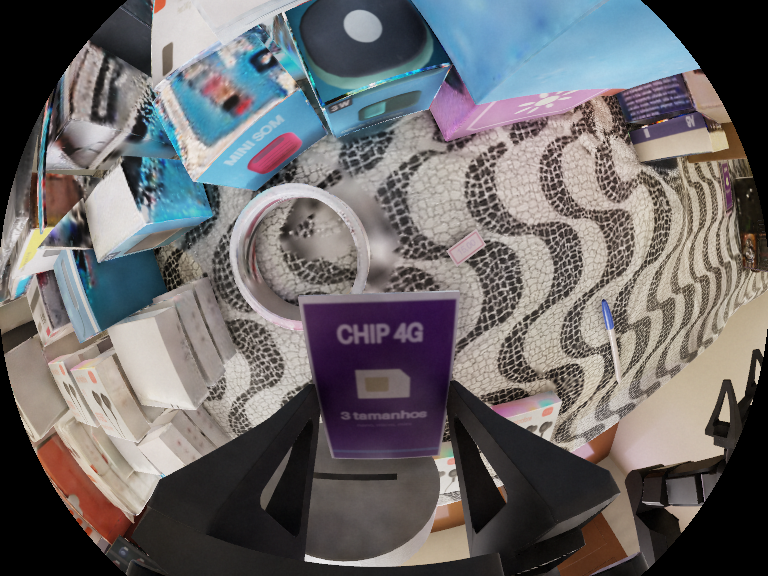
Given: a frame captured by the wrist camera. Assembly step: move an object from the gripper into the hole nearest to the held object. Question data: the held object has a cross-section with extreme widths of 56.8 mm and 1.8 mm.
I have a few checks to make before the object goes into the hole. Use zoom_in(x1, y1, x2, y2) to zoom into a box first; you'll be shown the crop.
zoom_in(190, 210, 520, 540)
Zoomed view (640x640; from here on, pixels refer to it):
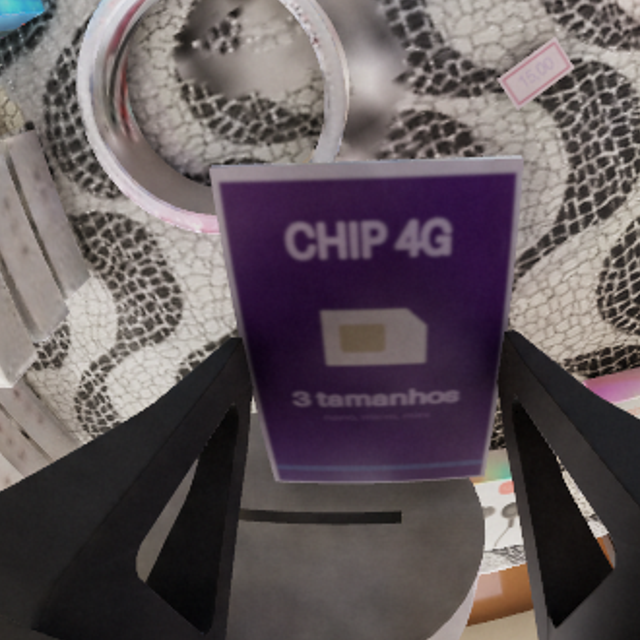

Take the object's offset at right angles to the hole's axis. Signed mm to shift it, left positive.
24 mm

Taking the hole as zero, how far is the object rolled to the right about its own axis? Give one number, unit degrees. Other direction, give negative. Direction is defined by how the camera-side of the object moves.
0

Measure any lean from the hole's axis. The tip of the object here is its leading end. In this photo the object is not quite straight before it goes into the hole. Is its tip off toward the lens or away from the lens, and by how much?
Away from the lens, 4°

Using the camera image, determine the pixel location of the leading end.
x=379, y=480

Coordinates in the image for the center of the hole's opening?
x=300, y=517

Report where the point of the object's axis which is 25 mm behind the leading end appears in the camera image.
x=376, y=422

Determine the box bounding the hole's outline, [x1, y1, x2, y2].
[201, 505, 402, 523]

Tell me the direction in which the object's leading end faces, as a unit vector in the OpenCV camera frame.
[0.03, 0.95, 0.31]

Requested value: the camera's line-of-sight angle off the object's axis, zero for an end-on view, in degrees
35

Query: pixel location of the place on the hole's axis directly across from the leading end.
x=291, y=482

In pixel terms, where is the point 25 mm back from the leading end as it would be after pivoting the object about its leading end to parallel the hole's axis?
x=376, y=417

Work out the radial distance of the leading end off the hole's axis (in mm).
24
